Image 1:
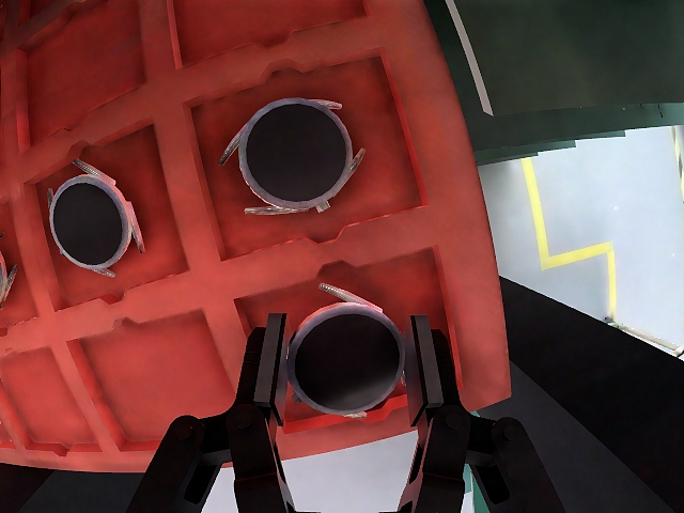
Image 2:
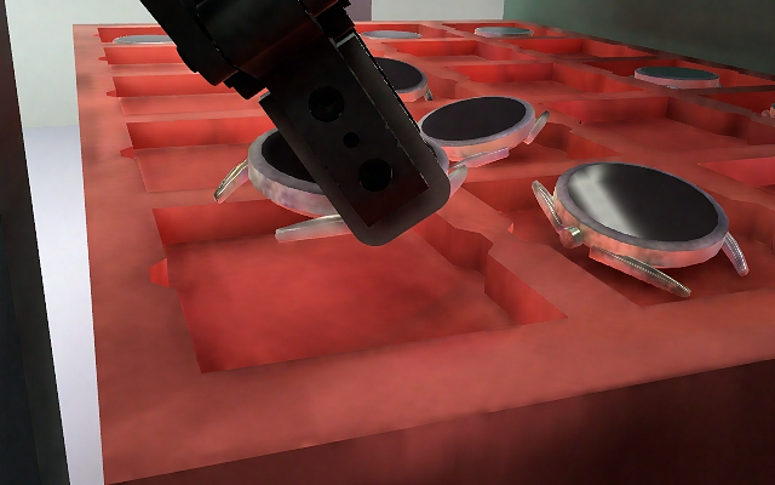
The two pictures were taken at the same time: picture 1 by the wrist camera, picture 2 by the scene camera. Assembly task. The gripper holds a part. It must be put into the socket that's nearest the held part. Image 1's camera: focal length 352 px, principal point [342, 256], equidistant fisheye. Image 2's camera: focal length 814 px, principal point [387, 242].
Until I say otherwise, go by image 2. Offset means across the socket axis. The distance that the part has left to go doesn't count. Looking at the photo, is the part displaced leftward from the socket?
No
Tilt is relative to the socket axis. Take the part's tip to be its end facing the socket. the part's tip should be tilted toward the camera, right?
yes
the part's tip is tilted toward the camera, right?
no
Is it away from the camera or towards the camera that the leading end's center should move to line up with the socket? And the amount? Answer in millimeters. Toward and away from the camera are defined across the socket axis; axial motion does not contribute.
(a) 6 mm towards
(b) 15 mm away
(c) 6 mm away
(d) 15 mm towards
a
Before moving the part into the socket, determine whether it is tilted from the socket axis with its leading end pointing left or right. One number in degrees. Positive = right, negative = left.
-1.8
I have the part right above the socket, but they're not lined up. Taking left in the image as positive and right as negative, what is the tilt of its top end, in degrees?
-1.8°
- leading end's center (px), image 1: [343, 354]
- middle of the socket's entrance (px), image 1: [356, 350]
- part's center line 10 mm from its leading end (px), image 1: [348, 364]
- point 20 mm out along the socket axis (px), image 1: [360, 370]
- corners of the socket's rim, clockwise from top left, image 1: [229, 289], [436, 234], [465, 394], [286, 441]
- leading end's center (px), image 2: [347, 191]
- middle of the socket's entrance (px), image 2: [330, 255]
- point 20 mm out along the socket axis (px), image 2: [330, 172]
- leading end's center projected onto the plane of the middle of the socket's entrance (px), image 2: [347, 245]
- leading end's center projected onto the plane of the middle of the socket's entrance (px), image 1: [341, 341]
